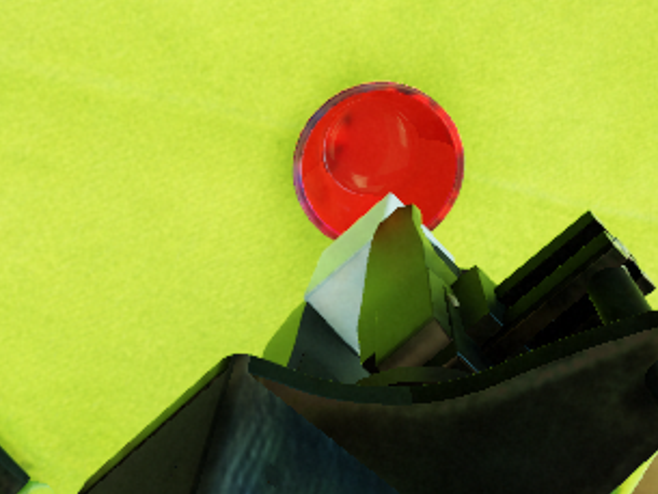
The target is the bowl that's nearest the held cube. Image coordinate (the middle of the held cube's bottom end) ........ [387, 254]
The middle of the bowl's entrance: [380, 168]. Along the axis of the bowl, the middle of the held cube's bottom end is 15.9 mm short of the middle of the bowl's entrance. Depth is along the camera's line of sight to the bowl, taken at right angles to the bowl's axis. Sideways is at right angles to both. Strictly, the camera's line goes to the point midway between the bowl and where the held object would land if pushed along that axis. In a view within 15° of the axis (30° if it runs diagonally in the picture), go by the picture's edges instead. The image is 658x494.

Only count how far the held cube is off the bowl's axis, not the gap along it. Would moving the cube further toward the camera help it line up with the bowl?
Yes

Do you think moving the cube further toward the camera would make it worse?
No

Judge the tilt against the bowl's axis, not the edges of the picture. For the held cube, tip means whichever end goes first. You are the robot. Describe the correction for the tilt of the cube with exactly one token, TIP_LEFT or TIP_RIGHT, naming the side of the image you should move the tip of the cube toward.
TIP_LEFT

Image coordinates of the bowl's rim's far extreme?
[408, 237]

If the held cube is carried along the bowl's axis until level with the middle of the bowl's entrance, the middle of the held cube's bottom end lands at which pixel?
[379, 231]
